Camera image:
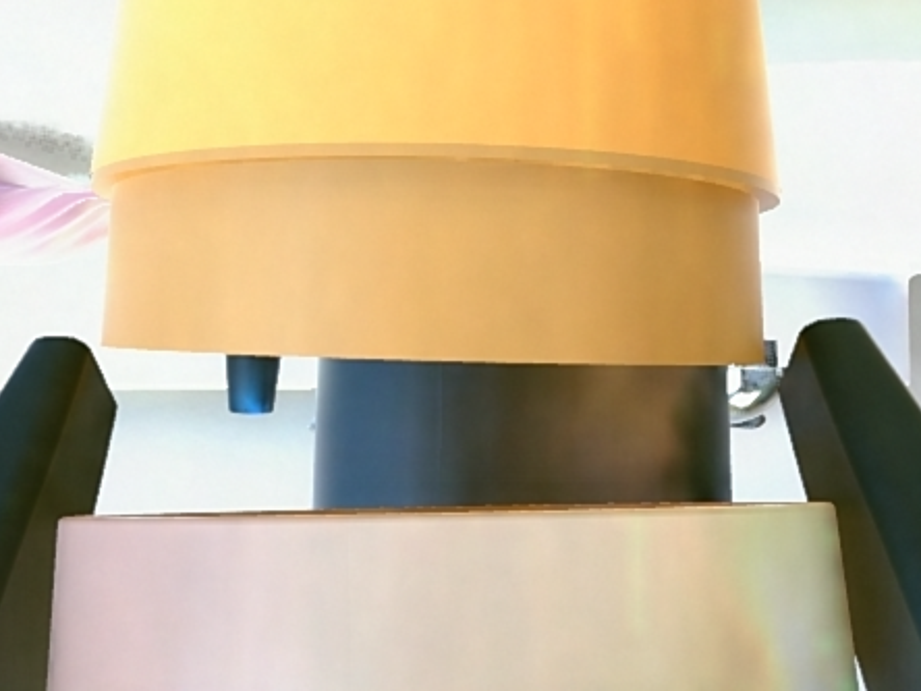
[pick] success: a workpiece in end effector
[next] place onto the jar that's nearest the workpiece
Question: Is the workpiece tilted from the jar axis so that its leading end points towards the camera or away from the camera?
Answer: away

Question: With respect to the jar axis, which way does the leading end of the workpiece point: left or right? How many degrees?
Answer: 3° left

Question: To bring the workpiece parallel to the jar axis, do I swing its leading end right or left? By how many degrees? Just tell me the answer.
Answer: 3° right
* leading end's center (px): [442, 509]
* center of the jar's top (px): [429, 353]
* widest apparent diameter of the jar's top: 664 px
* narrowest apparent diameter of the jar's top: 13 px
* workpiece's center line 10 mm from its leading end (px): [445, 620]
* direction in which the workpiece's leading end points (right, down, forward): [-0.02, -0.95, 0.33]
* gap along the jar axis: 15 mm
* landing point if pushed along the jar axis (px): [444, 354]
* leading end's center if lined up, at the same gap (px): [426, 505]
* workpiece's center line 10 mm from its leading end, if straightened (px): [440, 618]
